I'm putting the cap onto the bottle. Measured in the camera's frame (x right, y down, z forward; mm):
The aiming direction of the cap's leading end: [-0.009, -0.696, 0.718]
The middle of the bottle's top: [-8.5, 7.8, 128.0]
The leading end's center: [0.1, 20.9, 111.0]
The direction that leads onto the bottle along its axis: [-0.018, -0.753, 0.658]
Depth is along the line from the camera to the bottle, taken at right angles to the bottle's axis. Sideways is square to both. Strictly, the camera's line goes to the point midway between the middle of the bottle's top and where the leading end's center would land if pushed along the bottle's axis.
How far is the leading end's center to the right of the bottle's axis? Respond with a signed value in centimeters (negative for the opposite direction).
0.8
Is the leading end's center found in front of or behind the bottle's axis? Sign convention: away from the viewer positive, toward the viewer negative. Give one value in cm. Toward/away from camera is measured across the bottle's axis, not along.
-0.4
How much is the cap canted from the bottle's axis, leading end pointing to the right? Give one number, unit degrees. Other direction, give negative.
1
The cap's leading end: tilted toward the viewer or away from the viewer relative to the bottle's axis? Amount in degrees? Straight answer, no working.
Away, 5°
